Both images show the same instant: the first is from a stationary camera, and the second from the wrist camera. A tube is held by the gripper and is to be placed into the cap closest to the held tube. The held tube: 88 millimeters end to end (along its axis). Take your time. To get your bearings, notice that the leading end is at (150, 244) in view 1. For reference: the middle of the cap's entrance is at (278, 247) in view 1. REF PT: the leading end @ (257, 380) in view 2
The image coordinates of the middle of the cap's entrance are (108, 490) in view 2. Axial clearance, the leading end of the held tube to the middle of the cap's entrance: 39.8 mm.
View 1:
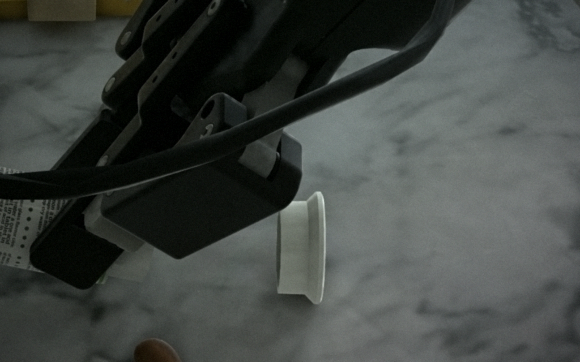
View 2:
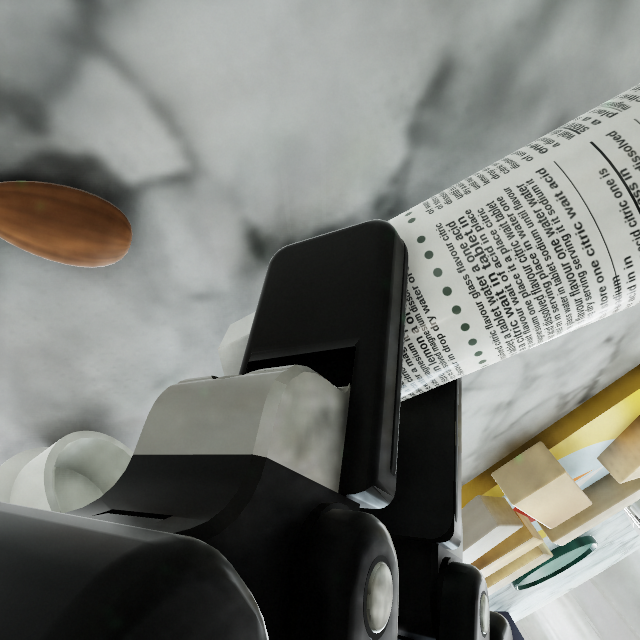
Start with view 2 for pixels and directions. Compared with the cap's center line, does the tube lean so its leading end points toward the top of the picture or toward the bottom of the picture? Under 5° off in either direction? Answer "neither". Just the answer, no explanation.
up
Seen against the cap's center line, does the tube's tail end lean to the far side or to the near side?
near side
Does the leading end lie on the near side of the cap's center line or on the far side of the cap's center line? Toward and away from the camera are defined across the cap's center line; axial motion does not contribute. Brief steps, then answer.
View 2: leading end at (257, 380), cap at (108, 490)
View 1: leading end at (150, 244), cap at (278, 247)
Let g be the gap along the axis, d the offset away from view 2's camera, and s the offset downward in view 2
s ≈ 0.2 mm
In view 2 it looks 30.2 mm out along the axis: 0.78 g + 0.62 d = 30.2
In view 1 it looks 39.6 mm out along the axis: 1.0 g + 0.05 d = 39.6
Solving: g = 39.7 mm, d = -1.2 mm
Answer: near side
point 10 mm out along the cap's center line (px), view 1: (246, 246)
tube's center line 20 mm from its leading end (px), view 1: (86, 231)
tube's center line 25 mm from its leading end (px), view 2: (373, 325)
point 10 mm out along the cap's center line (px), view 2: (145, 463)
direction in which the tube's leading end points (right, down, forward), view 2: [-0.86, 0.43, 0.28]
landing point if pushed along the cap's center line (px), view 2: (104, 494)
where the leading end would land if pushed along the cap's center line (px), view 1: (278, 246)
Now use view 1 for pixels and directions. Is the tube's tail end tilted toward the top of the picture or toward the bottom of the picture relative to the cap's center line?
up
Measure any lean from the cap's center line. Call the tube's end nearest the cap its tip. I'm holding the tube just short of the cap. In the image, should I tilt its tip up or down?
Up
